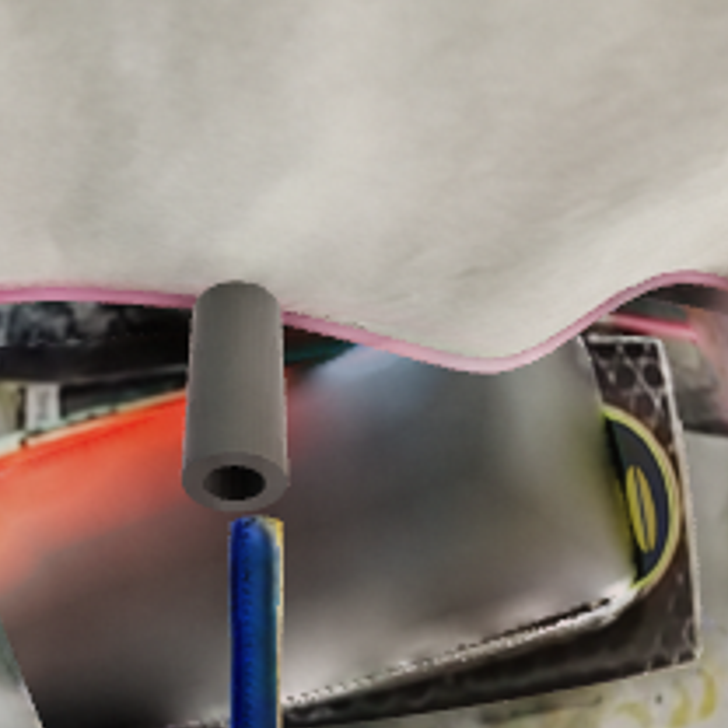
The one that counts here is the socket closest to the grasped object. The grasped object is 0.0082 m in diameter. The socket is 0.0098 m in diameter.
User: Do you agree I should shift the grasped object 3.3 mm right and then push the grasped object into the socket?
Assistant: No. That move goes the wrong way. Tilt the grasped object's back end 11° toward the camera, pivoting on its leading end. Move the grasped object 3.3 mm left. Then slide it straight in.
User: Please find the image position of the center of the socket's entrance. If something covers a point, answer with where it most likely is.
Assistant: (234, 483)
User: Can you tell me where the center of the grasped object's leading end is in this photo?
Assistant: (255, 525)
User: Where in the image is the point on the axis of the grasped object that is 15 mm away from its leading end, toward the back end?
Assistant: (255, 621)
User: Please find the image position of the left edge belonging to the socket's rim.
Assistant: (203, 483)
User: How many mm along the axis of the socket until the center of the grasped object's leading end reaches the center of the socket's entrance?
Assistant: 7.8 mm
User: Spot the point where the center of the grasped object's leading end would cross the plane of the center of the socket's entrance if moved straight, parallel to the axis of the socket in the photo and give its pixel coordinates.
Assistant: (255, 483)
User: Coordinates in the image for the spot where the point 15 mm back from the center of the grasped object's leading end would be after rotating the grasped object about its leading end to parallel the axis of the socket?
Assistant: (256, 614)
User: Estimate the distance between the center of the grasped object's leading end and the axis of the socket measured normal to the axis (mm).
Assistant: 3.3
